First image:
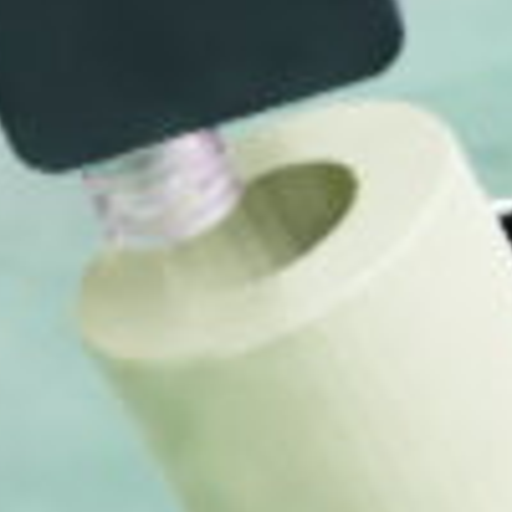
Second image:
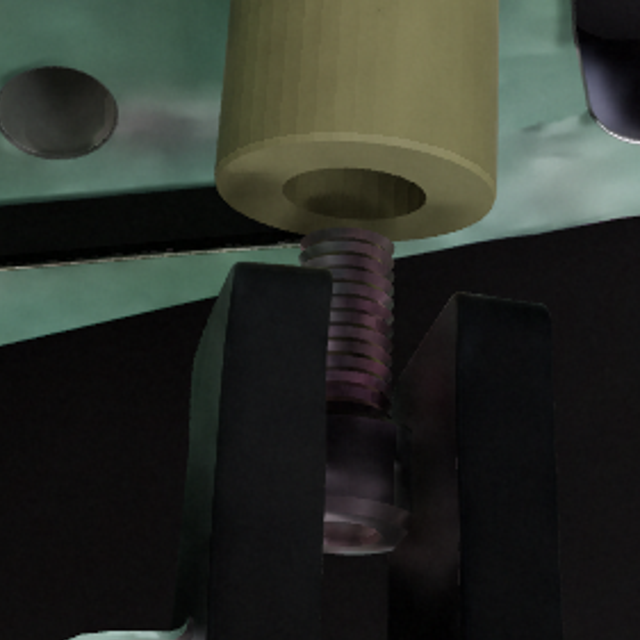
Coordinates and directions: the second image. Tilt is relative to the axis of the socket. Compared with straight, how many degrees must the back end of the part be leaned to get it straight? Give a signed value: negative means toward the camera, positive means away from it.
+5°
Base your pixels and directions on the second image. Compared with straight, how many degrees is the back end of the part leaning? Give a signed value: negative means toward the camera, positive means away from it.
-5°
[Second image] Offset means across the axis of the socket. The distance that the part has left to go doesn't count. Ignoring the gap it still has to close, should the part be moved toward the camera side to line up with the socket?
Yes
